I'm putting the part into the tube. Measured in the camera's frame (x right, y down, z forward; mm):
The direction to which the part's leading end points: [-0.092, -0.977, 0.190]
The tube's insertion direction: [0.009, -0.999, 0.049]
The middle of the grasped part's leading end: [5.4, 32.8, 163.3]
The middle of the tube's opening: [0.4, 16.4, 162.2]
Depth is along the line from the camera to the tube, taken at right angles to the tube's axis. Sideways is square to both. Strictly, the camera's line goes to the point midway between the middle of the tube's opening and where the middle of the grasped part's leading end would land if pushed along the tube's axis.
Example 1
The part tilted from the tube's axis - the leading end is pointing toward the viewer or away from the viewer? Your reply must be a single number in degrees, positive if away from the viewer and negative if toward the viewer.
8.1
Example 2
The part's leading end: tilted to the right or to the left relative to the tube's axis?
left
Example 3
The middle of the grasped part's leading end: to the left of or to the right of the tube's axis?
right
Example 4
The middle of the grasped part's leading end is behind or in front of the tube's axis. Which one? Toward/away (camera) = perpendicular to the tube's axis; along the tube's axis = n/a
behind
